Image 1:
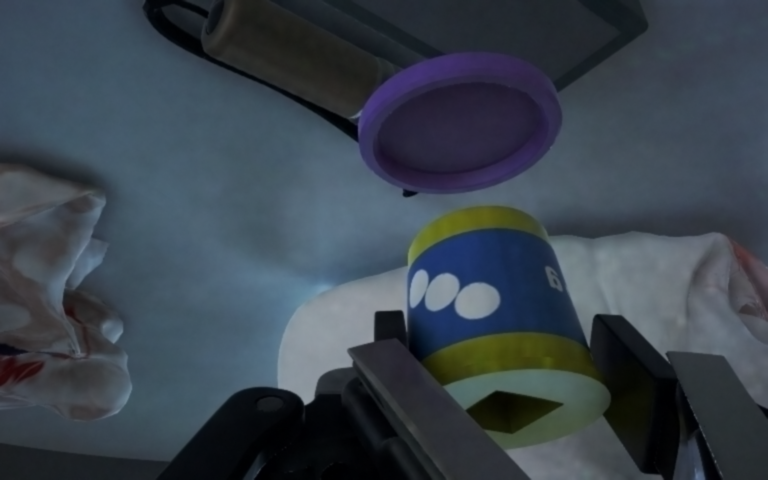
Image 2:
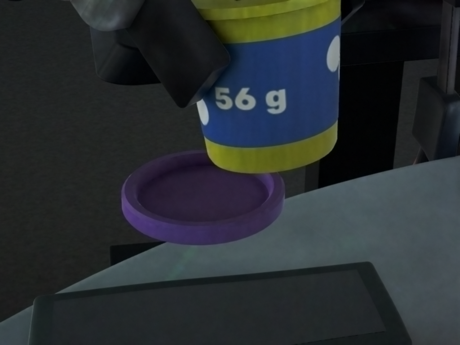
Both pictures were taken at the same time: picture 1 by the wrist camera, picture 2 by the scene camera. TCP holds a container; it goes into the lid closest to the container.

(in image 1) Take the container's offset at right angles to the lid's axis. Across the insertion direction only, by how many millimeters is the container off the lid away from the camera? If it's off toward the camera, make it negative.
+24.6 mm
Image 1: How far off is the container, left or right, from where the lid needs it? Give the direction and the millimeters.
0.7 mm right
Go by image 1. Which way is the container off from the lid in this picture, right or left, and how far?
Right, 0.7 mm
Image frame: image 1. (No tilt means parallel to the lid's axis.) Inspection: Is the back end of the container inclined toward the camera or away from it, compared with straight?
The back end is inclined 9° toward the camera.
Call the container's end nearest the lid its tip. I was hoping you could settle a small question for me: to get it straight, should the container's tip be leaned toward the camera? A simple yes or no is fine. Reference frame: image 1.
Yes
